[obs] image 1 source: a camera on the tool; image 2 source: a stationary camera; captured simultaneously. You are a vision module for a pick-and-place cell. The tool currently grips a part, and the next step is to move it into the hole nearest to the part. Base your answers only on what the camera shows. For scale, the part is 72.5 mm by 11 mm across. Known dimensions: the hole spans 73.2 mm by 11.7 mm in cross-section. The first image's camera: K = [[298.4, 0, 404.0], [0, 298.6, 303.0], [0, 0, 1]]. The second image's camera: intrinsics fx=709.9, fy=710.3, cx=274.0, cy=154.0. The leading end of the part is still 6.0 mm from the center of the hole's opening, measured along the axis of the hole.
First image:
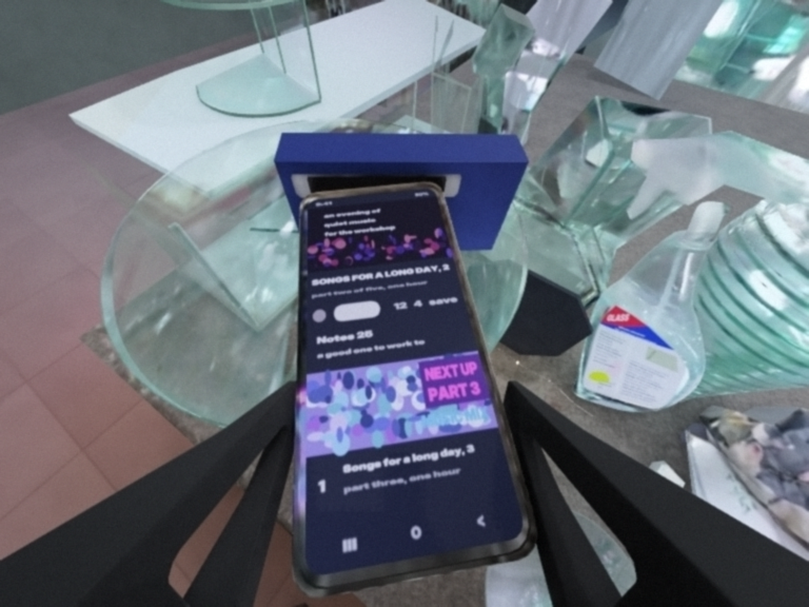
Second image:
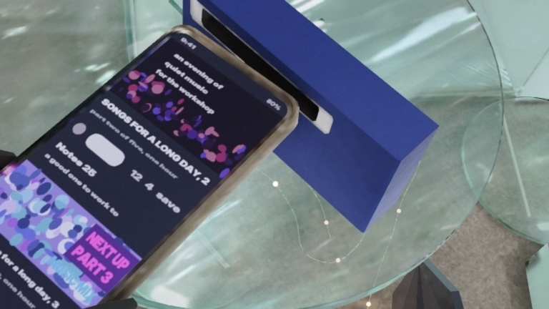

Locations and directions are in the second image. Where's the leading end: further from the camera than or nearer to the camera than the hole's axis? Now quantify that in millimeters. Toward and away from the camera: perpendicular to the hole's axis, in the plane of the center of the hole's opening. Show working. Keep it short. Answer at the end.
The second image: leading end at (242,67), hole at (257,64)
The first image: leading end at (372,194), hole at (378,186)
Let g be the gap along the axis, d the offset away from the second image's camera, and s the offset downward in the second image
s ≈ -2.7 mm
In the second image it looks 6.2 mm out along the axis: 0.87 g + 0.49 d = 6.2
In the first image it looks -3.3 mm across the axis (right is positive): -0.44 d + 0.9 s = -3.3
Solving: g = 6.0 mm, d = 2.0 mm
Answer: 2.0 mm further

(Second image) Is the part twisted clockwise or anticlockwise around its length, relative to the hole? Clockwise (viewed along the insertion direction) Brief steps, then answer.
Across its leading end, its midline runs from (188,29) to (300,107)
Matched to the hole, that would run from (188,27) to (299,109)
So it's rolled about 2° anticlockwise
Answer: Anticlockwise

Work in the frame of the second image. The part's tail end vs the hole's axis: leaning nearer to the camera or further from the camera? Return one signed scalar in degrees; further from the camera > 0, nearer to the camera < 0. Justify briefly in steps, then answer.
Leading end at (242,67)
50 mm back along its center line: (162,140)
If it were straight, that would be at (155,129)
The difference has a component of 1.3 px further from the camera
At about 0.83 px/mm, that's 1.3 / 0.83 = 1.6 mm
Its tail end leans asin(1.6 / 50) = 2° that way, so its leading end points nearer to the camera
Answer: 2

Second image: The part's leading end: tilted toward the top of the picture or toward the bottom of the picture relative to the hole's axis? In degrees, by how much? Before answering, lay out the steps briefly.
Leading end at (242,67)
50 mm back along its center line: (162,140)
If it were straight, that would be at (155,129)
The difference has a component of 13.6 px toward the bottom of the picture
At about 2.44 px/mm, that's 13.6 / 2.44 = 5.6 mm
Its tail end leans asin(5.6 / 50) = 6° that way, so its leading end points toward the top of the picture
Answer: 6° up
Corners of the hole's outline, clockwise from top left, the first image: (306,176), (447,176), (443,194), (311,195)
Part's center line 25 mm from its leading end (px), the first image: (376,230)
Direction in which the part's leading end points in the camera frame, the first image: [-0.14, -0.88, 0.45]
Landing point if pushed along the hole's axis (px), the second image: (252,60)
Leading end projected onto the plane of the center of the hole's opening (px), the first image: (371,187)

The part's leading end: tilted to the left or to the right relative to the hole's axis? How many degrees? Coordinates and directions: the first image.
5° left

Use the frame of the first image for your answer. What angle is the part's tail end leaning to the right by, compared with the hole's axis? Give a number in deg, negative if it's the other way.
5

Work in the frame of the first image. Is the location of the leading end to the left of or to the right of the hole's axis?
Left

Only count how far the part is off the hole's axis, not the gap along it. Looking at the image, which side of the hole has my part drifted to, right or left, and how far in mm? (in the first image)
Left, 3.3 mm
